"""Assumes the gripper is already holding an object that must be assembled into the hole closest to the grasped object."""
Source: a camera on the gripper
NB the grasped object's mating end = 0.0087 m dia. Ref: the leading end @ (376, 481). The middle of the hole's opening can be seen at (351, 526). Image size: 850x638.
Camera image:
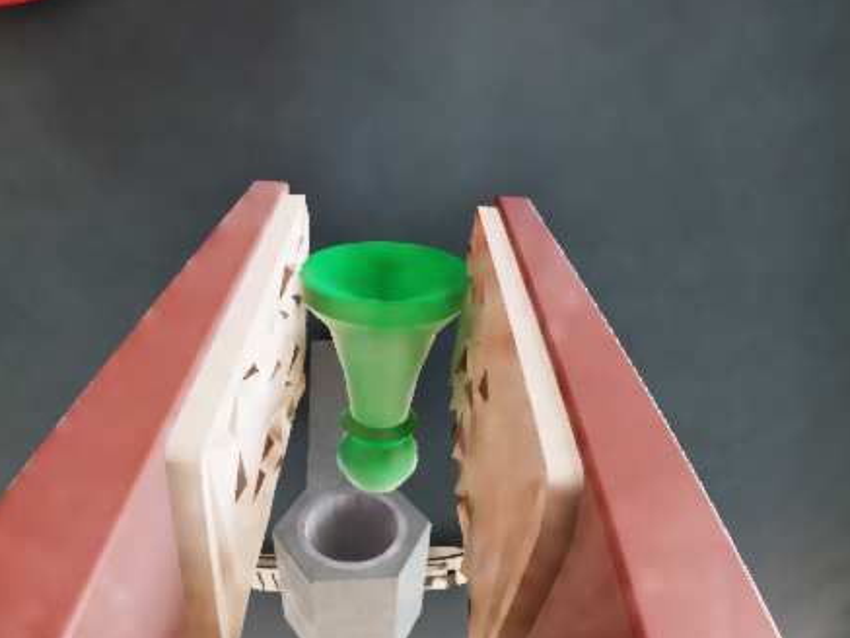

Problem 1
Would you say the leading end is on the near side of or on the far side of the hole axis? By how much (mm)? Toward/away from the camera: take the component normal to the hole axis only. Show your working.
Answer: Leading end at (376, 481), hole at (351, 526)
Gap along the axis ≈ 12.3 mm
Pushed straight in, it lands at (374, 545)
Its miss has a component of 19.1 px to the near side
Scale that way ≈ 5.88 px/mm
Offset = 19.1 / 5.88 = 3.2 mm
Final answer: 3.2 mm to the near side

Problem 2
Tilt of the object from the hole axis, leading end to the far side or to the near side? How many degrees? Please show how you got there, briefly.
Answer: Leading end at (376, 481)
20 mm back along its center line: (383, 328)
If it were straight, that would be at (377, 341)
The difference has a component of 14.3 px to the far side
At about 5.65 px/mm, that's 14.3 / 5.65 = 2.5 mm
Its back end leans asin(2.5 / 20) = 7° that way, so its leading end points to the near side
Final answer: 7° to the near side

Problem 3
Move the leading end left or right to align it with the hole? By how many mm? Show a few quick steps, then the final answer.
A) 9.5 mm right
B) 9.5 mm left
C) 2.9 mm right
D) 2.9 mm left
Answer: Leading end at (376, 481), hole at (351, 526)
Gap along the axis ≈ 12.3 mm
Pushed straight in, it lands at (374, 545)
Its miss has a component of 22.9 px right
Scale that way ≈ 7.87 px/mm
Offset = 22.9 / 7.87 = 2.9 mm
Final answer: D

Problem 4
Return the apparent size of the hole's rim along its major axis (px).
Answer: 94

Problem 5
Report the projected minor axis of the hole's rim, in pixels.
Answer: 69
